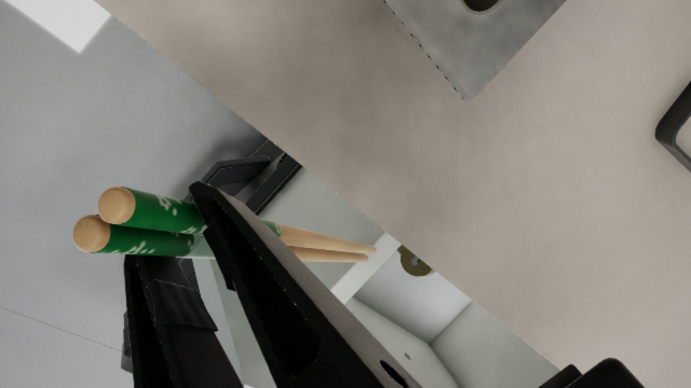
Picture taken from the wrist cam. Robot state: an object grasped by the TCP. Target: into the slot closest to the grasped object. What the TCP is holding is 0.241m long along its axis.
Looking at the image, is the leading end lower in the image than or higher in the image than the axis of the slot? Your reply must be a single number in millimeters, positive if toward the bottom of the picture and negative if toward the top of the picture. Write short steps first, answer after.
Leading end at (369, 254), slot at (417, 258)
Gap along the axis ≈ 129.7 mm
Pushed straight in, it lands at (408, 256)
Its miss has a component of 1.8 px toward the top of the picture
Scale that way ≈ 1.15 px/mm
Offset = 1.8 / 1.15 = 1.6 mm
=> -1.6
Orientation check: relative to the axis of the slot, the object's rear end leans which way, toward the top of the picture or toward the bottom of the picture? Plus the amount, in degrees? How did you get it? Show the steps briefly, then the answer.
Leading end at (369, 254)
50 mm back along its center line: (350, 251)
If it were straight, that would be at (344, 252)
The difference has a component of 1.0 px toward the top of the picture
At about 1.85 px/mm, that's 1.0 / 1.85 = 0.5 mm
Its rear end leans asin(0.5 / 50) = 1° that way, so its leading end points toward the bottom of the picture
=> 1 deg up
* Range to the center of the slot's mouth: 44.9 cm
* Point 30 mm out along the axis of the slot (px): (411, 258)
